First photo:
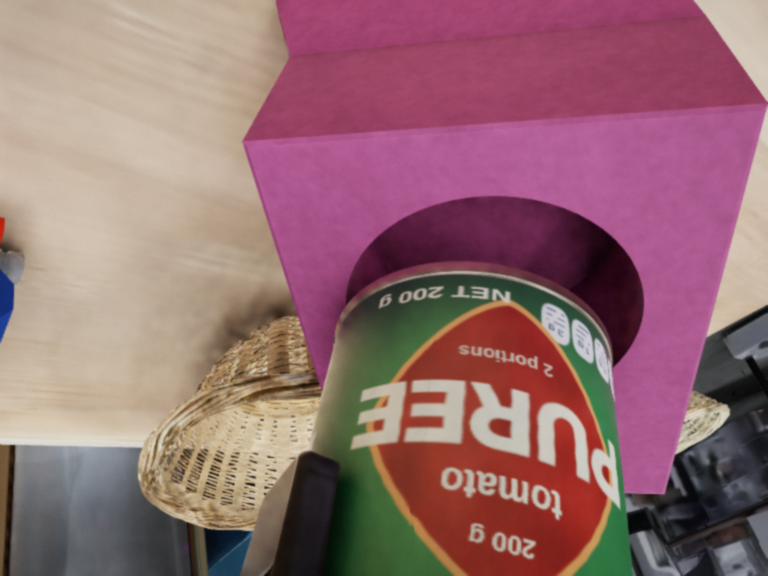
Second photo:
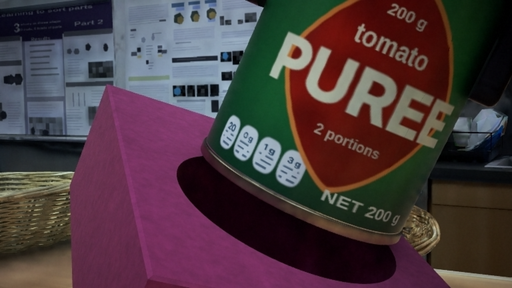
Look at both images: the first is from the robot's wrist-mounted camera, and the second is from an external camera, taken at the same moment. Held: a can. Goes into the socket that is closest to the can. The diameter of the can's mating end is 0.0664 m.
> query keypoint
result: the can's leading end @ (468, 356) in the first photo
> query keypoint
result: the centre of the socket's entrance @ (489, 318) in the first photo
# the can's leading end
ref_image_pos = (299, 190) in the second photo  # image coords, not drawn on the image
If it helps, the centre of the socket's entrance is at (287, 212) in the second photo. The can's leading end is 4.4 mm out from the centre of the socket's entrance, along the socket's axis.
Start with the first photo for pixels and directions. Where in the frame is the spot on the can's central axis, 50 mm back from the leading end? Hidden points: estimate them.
(453, 564)

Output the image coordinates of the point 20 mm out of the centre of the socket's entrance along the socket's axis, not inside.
(489, 382)

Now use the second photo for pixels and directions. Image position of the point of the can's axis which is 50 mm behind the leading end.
(369, 40)

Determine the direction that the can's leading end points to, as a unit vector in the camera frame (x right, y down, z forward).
[-0.40, 0.90, 0.17]

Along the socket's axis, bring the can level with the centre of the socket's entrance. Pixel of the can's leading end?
(293, 202)

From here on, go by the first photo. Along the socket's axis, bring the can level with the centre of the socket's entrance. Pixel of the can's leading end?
(469, 343)

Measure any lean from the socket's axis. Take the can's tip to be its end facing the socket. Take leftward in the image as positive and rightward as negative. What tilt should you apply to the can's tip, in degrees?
2°

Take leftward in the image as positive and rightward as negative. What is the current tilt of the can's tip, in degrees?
-2°

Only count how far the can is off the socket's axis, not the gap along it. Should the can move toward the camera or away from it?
toward

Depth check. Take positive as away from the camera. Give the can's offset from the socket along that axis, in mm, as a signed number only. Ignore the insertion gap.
+9.1

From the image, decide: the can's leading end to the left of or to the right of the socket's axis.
left

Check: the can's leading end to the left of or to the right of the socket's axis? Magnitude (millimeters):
left, 4.8 mm

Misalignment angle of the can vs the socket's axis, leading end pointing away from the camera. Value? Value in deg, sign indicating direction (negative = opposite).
-5

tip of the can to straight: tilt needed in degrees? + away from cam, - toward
+5°
